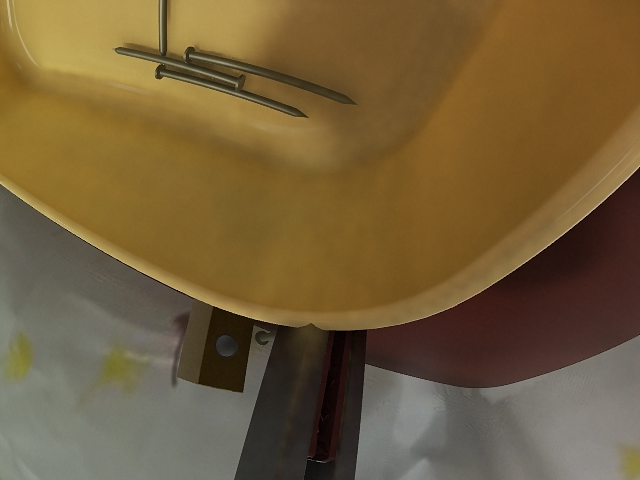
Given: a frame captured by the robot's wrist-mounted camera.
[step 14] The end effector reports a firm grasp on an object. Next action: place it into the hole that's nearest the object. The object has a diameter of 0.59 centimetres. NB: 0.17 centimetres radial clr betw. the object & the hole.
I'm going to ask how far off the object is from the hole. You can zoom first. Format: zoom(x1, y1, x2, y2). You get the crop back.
zoom(190, 280, 290, 380)
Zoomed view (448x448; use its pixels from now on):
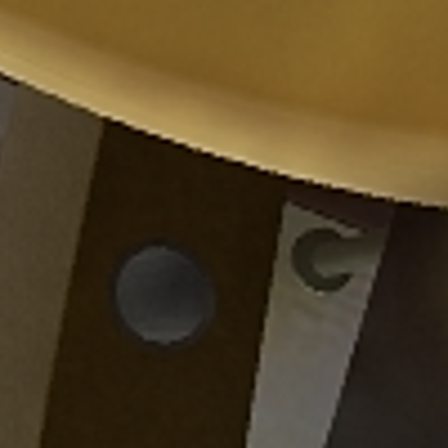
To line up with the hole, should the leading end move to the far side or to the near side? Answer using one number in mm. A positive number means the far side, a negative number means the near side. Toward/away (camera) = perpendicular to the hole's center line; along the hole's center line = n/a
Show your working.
Leading end at (320, 261), hole at (162, 295)
Gap along the axis ≈ 16.2 mm
Pushed straight in, it lands at (249, 273)
Its miss has a component of 90.0 px to the far side
Scale that way ≈ 9.33 px/mm
Offset = 90.0 / 9.33 = 9.6 mm
=> -9.6
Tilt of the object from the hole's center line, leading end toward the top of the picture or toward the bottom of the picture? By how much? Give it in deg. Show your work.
Leading end at (320, 261)
10 mm back along its center line: (372, 249)
If it were straight, that would be at (372, 251)
The difference has a component of 2.0 px toward the top of the picture
At about 11.94 px/mm, that's 2.0 / 11.94 = 0.2 mm
Its back end leans asin(0.2 / 10) = 1° that way, so its leading end points toward the bottom of the picture
=> Down, 1°
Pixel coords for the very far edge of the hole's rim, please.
(205, 288)
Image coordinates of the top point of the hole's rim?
(153, 247)
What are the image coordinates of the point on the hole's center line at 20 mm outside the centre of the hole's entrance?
(240, 283)
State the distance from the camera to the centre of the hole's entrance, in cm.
12.9 cm
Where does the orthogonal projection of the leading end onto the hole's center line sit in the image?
(223, 286)
